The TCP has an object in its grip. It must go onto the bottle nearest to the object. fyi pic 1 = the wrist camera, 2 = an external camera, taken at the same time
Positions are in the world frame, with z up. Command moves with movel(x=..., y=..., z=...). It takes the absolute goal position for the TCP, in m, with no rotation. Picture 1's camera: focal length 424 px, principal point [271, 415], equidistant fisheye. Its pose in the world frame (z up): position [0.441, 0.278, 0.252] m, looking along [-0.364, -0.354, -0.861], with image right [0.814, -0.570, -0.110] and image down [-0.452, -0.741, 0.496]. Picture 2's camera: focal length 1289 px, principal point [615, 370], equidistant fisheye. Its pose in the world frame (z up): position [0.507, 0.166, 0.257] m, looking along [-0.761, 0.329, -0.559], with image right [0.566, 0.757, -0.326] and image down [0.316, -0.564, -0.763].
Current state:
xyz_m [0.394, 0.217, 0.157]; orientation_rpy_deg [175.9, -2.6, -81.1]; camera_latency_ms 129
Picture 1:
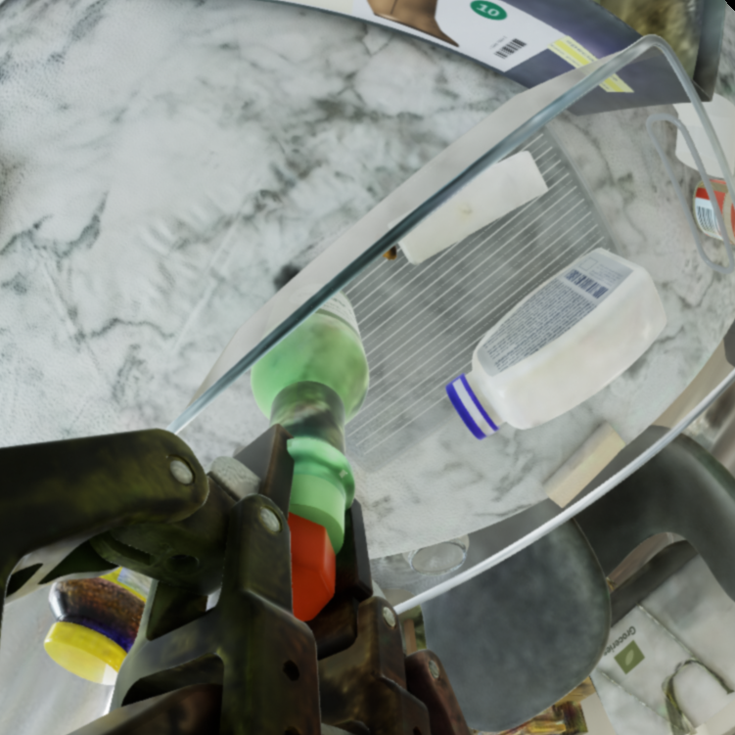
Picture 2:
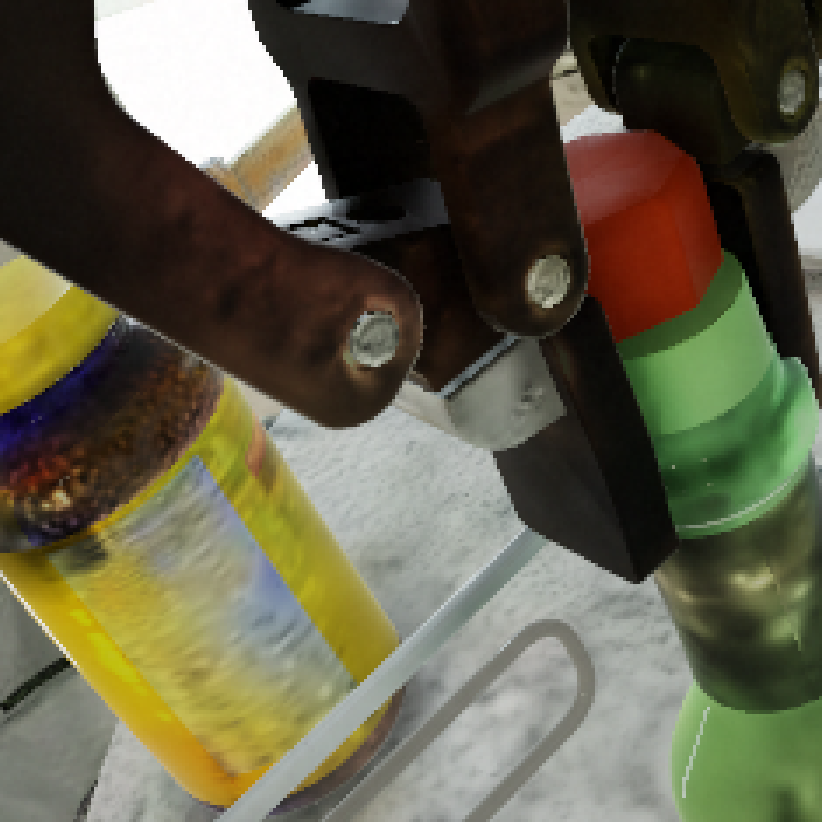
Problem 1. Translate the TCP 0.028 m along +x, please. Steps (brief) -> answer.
Now at [0.394, 0.217, 0.157]
Move by [0.028, 0.000, 0.000]
x: 0.394 + 0.028 = 0.422
y: 0.217 + 0.000 = 0.217
z: 0.157 + 0.000 = 0.157
Answer: movel(x=0.422, y=0.217, z=0.157)
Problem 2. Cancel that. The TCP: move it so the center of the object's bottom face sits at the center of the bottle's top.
movel(x=0.398, y=0.218, z=0.156)
